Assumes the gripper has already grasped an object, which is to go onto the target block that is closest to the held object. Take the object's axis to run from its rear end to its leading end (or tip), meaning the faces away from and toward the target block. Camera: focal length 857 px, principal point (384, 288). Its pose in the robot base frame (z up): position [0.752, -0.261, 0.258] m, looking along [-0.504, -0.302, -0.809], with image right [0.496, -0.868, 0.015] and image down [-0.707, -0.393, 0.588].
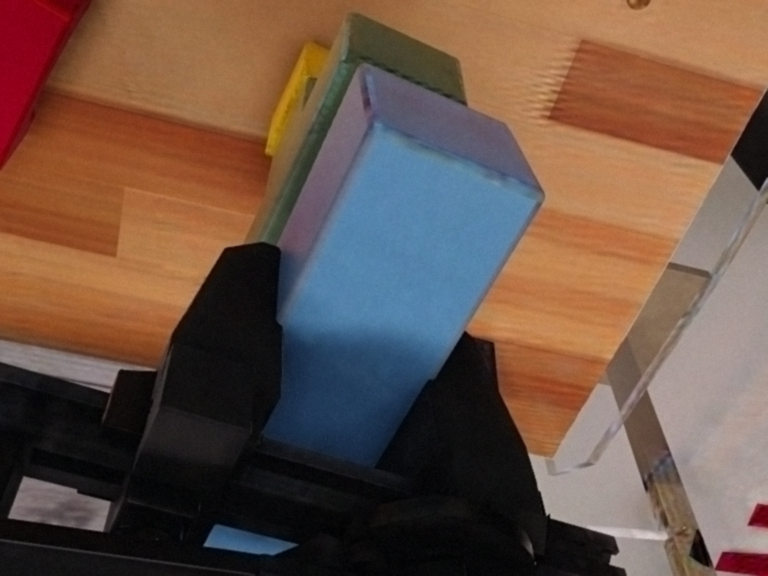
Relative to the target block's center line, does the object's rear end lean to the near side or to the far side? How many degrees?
Near side, 4°

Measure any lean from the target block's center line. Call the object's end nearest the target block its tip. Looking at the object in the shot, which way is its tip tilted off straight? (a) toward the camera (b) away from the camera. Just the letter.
b

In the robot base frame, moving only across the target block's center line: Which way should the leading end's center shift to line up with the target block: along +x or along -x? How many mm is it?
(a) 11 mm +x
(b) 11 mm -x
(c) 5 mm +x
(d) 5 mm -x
b

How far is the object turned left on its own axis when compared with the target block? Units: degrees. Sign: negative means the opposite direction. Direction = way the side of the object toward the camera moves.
0

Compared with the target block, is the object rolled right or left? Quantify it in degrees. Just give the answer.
0°

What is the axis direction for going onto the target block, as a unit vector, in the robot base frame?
[0.00, 0.00, -1.00]

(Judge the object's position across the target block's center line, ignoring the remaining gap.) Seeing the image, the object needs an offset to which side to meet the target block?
The left

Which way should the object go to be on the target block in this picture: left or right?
left

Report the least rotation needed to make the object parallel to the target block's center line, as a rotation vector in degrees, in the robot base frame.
[-2, -5, 0]

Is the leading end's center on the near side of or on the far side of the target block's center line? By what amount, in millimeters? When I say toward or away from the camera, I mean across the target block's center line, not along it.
Near side, 12 mm

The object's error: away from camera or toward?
Toward the camera.
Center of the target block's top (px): (328, 237)
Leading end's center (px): (334, 294)
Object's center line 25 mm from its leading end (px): (339, 373)
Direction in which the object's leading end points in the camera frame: [-0.08, -0.53, 0.84]
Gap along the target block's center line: 38 mm
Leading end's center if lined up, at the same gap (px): (321, 339)
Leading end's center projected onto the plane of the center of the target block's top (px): (339, 195)
